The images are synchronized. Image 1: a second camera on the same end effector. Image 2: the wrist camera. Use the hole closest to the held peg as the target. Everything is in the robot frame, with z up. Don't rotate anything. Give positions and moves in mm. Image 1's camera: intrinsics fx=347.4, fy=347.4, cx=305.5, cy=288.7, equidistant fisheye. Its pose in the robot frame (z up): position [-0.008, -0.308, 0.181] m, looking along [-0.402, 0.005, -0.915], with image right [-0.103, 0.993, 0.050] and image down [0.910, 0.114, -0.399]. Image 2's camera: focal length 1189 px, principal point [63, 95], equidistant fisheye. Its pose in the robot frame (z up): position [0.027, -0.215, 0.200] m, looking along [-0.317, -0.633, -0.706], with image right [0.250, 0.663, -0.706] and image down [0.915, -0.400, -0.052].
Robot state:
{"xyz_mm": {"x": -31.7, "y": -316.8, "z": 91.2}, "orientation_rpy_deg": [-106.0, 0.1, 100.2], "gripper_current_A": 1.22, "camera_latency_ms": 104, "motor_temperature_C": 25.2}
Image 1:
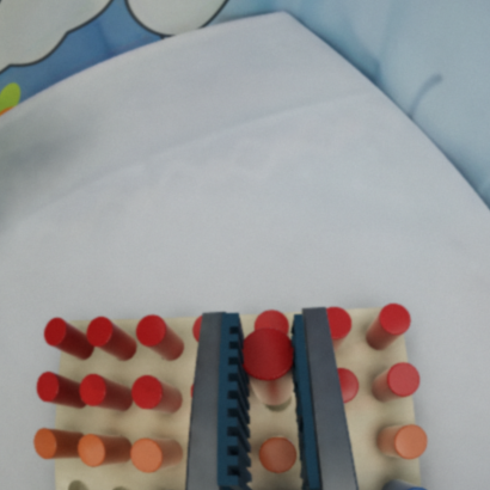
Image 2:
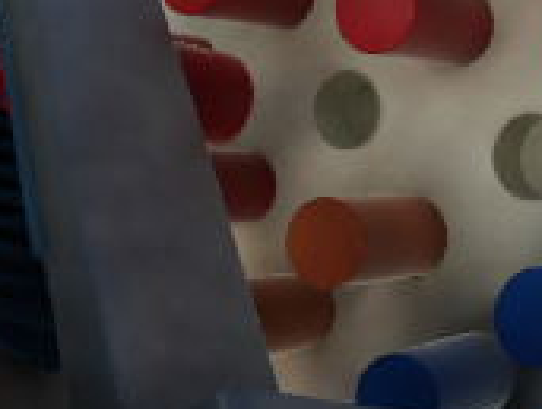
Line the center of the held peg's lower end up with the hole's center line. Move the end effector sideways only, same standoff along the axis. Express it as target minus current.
{"x": 0.0, "y": -0.2, "z": 0.0}
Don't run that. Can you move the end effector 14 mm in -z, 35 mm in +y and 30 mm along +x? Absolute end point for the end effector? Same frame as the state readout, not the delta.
{"x": -1.7, "y": -281.8, "z": 77.2}
